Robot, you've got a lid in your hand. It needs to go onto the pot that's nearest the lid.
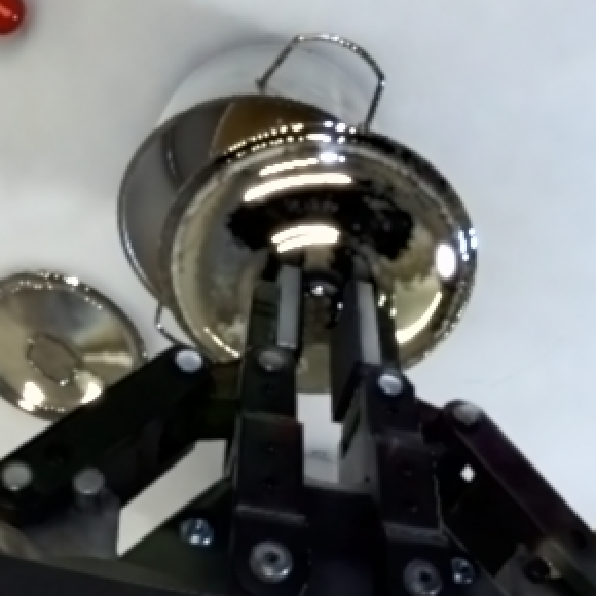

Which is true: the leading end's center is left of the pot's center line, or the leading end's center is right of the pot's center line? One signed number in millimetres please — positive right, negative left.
20
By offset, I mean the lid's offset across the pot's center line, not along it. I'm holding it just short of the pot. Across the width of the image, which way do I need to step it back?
To the left.
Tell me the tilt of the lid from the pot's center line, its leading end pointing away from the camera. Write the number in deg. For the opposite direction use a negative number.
1
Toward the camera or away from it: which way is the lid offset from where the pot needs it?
Toward
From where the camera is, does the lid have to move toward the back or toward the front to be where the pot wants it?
back
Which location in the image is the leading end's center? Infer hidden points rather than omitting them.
(317, 273)
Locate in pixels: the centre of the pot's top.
(255, 229)
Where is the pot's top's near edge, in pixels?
(265, 93)
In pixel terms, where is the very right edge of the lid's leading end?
(473, 286)
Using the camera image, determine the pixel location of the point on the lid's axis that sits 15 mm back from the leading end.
(317, 302)
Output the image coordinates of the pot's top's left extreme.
(115, 219)
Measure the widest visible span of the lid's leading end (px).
318 px
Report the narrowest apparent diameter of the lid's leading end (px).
269 px
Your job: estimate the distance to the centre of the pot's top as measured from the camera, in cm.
24.5 cm
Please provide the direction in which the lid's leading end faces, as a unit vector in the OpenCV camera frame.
[-0.05, -0.58, 0.81]
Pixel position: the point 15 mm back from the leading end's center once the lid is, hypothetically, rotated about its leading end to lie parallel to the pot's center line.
(316, 302)
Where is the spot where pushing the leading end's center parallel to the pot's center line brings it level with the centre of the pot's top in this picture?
(317, 225)
